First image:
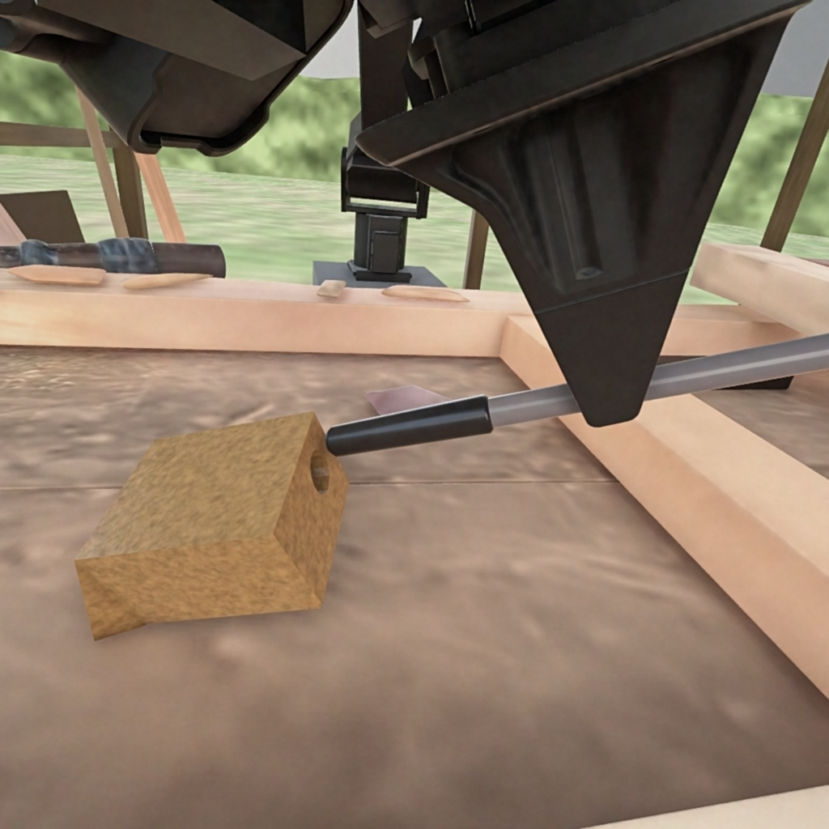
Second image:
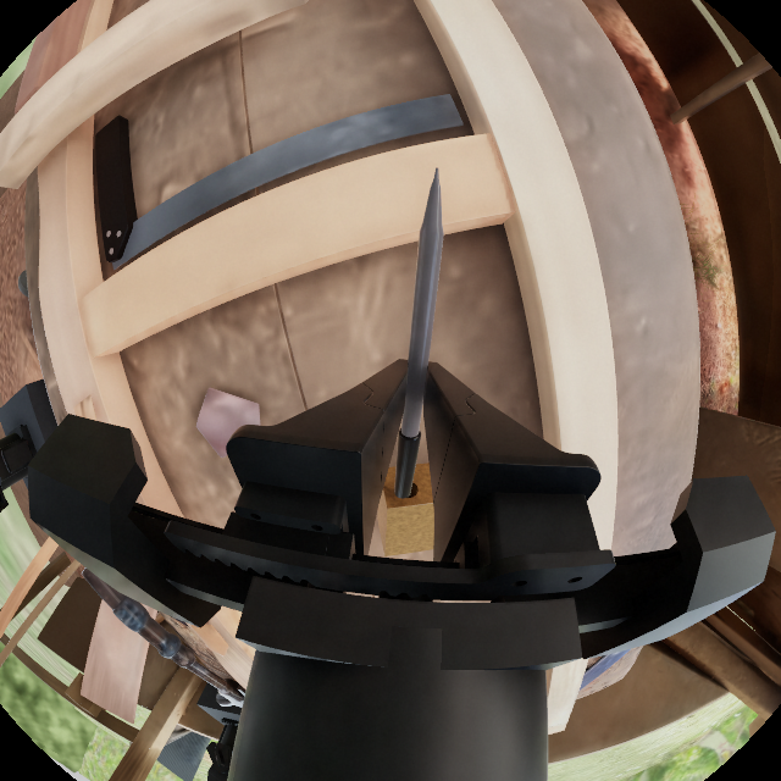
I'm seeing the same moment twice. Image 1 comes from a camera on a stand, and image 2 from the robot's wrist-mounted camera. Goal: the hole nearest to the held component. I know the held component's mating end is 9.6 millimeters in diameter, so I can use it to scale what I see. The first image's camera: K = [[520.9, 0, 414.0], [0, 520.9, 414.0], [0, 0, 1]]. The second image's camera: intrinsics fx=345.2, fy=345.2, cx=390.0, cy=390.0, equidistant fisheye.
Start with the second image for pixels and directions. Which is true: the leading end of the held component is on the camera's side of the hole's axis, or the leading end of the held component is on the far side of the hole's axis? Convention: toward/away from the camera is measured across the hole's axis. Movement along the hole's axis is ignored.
camera's side

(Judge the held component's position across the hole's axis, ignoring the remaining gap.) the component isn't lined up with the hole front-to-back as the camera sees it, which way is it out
forward, toward the camera

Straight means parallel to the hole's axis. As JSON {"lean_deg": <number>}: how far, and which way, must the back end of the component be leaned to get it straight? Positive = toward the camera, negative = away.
{"lean_deg": -1.5}

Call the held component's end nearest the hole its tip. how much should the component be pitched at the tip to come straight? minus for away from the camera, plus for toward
+1.5°
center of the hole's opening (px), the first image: (320, 471)
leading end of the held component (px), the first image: (330, 442)
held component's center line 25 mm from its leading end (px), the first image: (419, 426)
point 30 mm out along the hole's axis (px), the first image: (427, 455)
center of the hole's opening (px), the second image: (406, 489)
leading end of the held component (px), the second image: (402, 493)
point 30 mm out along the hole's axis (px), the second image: (411, 449)
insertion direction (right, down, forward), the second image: [-0.04, 0.83, 0.56]
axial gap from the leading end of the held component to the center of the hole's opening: 4 mm
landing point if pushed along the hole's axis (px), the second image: (401, 499)
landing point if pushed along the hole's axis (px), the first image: (314, 445)
